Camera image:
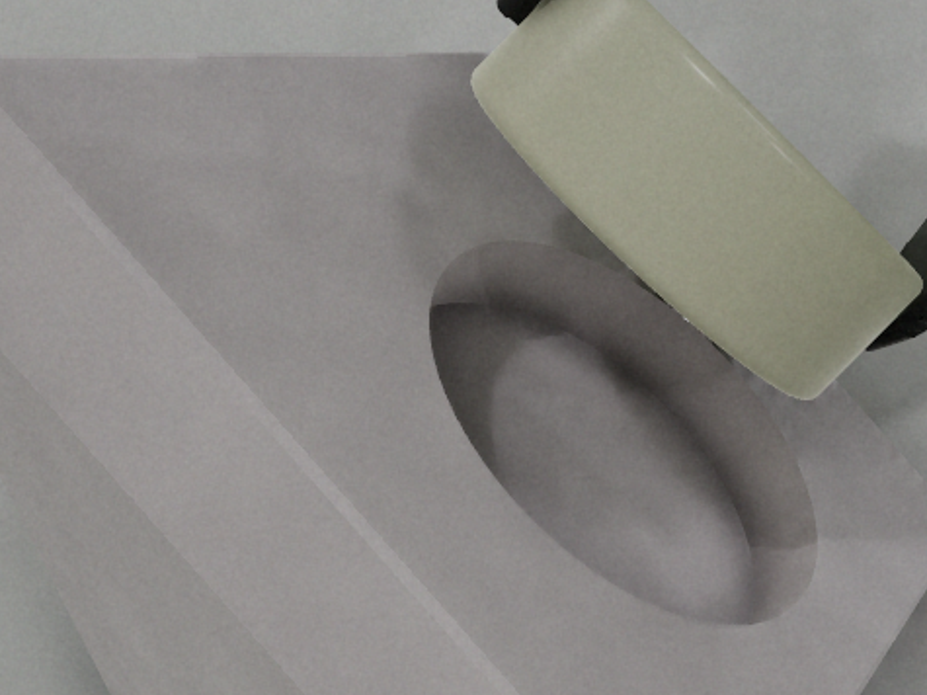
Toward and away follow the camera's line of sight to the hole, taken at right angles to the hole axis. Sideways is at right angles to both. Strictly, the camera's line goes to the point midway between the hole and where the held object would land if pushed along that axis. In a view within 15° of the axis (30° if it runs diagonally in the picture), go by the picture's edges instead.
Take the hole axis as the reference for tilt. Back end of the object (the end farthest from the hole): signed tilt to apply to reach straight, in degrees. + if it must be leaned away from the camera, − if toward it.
-18°

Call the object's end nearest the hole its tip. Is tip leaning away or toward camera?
toward

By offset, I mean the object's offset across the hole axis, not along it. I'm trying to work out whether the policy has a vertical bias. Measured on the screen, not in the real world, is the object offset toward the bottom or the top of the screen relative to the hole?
Top
